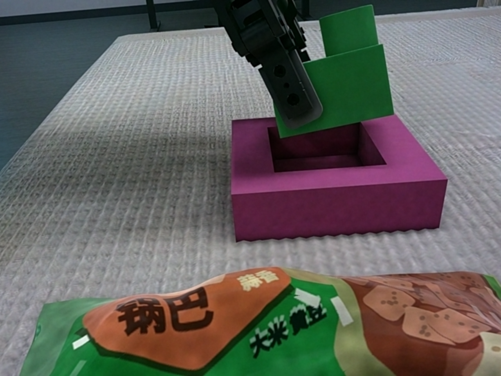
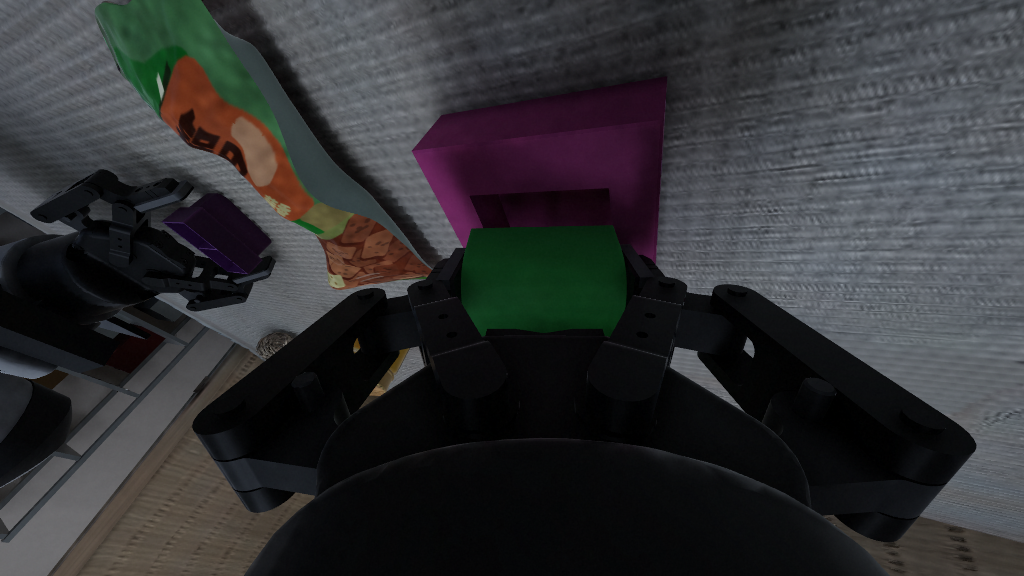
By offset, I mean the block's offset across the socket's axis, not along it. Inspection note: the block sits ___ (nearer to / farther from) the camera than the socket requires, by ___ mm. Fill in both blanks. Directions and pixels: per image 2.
Farther from, 8.5 mm
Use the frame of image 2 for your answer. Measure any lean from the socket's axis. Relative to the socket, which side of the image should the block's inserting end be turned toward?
Right
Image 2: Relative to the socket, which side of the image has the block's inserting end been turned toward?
Left
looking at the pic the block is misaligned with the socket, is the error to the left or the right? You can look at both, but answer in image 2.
to the right
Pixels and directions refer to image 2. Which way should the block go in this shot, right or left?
It should go left.
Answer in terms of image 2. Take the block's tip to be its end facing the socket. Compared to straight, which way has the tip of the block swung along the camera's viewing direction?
Away from the camera
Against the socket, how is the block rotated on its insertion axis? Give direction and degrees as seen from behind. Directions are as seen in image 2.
Clockwise 11°
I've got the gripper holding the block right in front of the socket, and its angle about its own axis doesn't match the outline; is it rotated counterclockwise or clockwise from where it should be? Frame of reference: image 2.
It's rotated 11° clockwise from where it should be.
